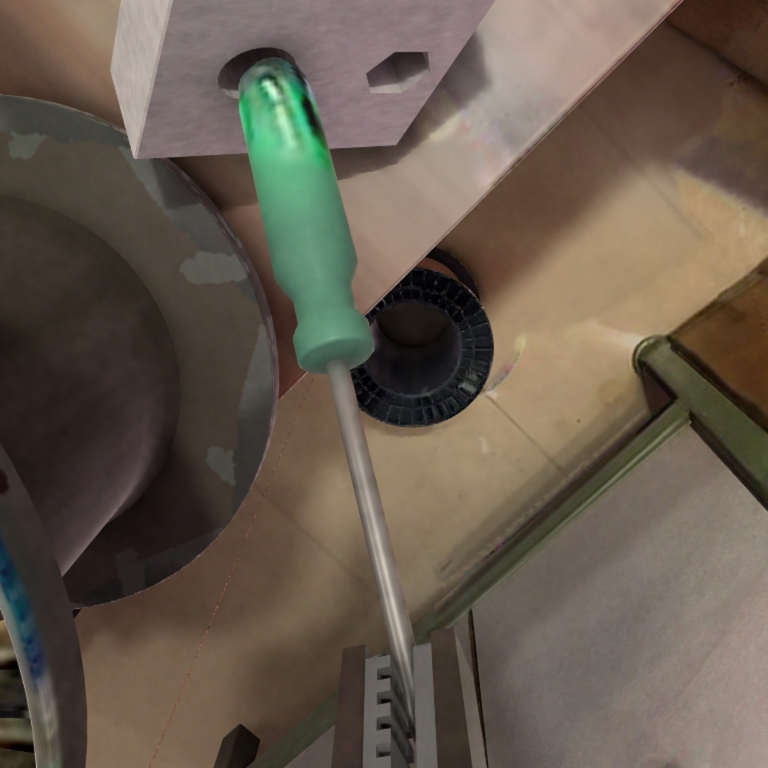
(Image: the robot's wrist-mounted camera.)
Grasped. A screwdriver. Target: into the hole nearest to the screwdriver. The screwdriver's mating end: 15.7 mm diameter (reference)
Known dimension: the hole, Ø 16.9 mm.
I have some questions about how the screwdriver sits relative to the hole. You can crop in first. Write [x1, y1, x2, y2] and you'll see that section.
[90, 0, 430, 340]
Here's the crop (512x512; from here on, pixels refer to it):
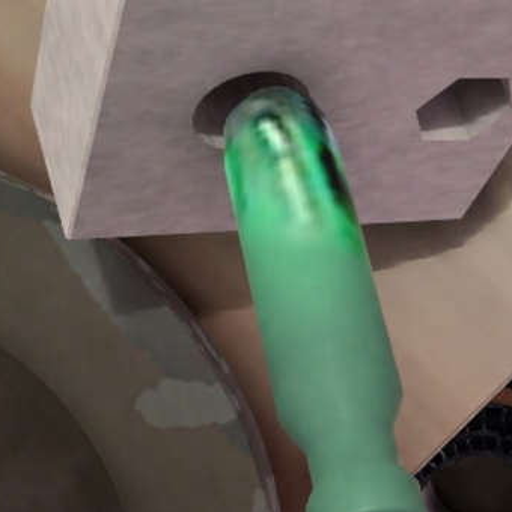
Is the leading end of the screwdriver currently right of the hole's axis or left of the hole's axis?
Right
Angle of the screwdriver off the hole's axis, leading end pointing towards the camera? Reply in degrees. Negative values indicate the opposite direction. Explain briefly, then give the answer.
If it were straight, the screwdriver would be seen about 56° from end-on
It's seen about 47° from end-on
Its back end leans 56 - 47 = 9° closer to the camera, so its leading end points farther from the camera
Final answer: -9
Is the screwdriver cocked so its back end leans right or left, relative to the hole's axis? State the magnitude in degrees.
Left, 3°
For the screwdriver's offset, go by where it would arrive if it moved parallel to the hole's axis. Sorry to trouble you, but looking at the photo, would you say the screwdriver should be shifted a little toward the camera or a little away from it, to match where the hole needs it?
away
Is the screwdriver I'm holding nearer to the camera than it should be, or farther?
It's nearer than it should be.
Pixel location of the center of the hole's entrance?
x=251, y=112
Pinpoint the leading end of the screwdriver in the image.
x=272, y=114
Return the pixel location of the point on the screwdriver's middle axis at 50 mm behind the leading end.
x=347, y=425
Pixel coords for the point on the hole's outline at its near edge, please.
x=239, y=75
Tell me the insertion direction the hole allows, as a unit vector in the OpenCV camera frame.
[-0.30, -0.93, 0.22]
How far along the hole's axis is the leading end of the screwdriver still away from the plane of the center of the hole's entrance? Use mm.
3.3 mm
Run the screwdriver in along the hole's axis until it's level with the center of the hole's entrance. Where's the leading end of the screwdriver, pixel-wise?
x=266, y=94
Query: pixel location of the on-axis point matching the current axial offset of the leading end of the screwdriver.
x=258, y=131
